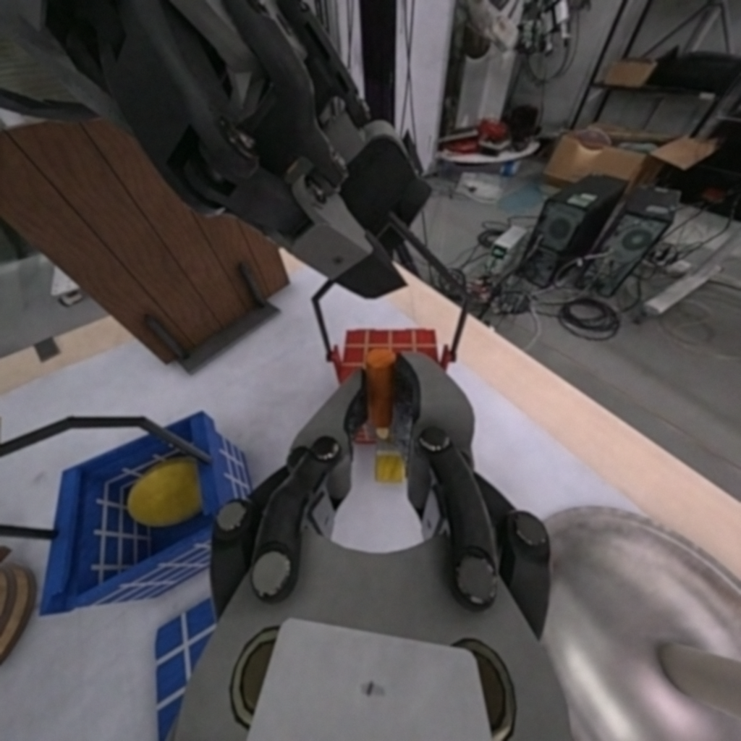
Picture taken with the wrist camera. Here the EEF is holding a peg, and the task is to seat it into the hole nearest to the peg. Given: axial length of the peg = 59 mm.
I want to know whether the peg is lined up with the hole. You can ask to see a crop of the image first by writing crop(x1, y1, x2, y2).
crop(330, 380, 430, 480)
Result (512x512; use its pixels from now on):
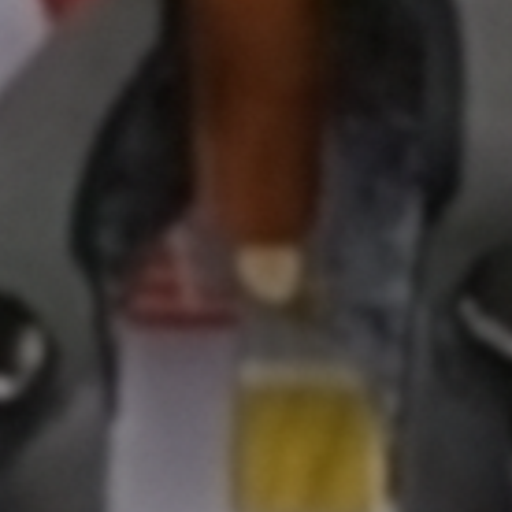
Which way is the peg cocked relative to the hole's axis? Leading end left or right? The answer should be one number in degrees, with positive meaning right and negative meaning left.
-1
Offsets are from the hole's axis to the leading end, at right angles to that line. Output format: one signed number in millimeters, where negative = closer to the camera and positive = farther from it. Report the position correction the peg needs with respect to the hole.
6.5
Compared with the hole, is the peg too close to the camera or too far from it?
Too close
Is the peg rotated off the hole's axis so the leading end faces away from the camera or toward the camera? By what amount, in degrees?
toward, 11 degrees
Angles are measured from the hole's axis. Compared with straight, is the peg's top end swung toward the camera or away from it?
The top end is swung away from the camera.
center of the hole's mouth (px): [306, 297]
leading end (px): [268, 285]
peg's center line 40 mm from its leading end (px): [262, 37]
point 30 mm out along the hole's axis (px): [306, 190]
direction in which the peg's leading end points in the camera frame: [0.05, 0.74, 0.67]
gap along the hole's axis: 19.6 mm
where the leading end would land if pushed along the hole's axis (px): [272, 347]
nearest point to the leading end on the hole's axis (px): [306, 231]
